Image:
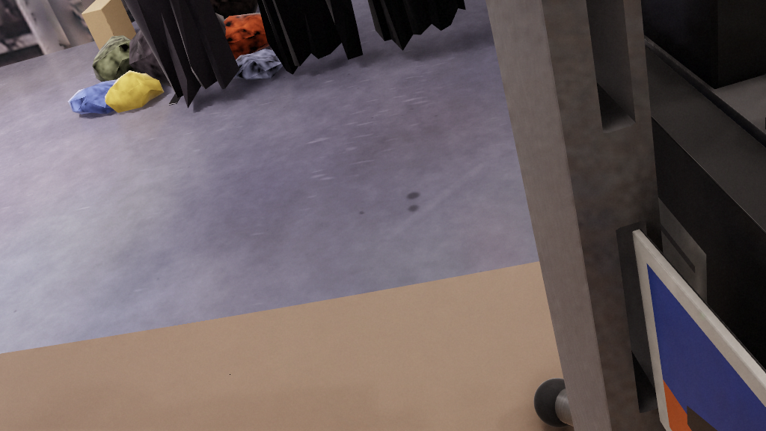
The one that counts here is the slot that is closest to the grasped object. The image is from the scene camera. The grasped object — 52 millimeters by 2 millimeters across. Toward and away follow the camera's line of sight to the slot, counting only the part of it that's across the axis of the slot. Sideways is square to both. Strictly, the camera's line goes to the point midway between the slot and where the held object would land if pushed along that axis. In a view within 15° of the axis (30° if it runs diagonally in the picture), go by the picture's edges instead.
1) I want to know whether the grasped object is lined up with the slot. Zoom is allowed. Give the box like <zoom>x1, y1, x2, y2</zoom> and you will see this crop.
<zoom>366, 31, 766, 431</zoom>
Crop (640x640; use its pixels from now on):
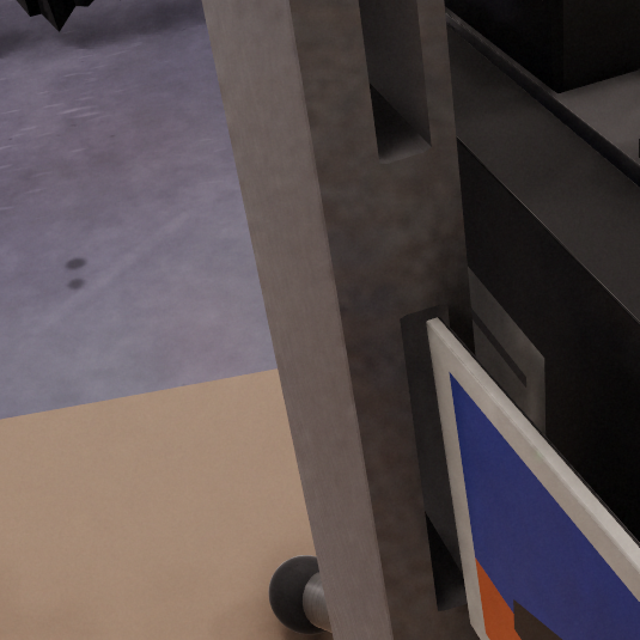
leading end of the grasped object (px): (456, 481)
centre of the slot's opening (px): (442, 471)
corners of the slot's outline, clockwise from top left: (399, 317), (447, 302), (477, 600), (437, 612)
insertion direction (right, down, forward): [-0.13, -0.53, 0.84]
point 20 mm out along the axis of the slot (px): (510, 578)
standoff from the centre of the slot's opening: 3.7 mm
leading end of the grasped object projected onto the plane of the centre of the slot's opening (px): (444, 463)
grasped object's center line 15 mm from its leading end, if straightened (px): (508, 561)

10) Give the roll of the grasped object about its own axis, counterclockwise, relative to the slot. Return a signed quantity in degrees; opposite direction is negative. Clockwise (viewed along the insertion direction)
0

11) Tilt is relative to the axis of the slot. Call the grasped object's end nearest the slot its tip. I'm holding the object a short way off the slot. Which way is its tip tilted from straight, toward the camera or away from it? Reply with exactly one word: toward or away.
away

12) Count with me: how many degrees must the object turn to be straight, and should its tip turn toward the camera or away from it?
5 degrees, toward the camera.

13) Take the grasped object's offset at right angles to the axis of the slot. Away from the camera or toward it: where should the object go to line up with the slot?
Away from it
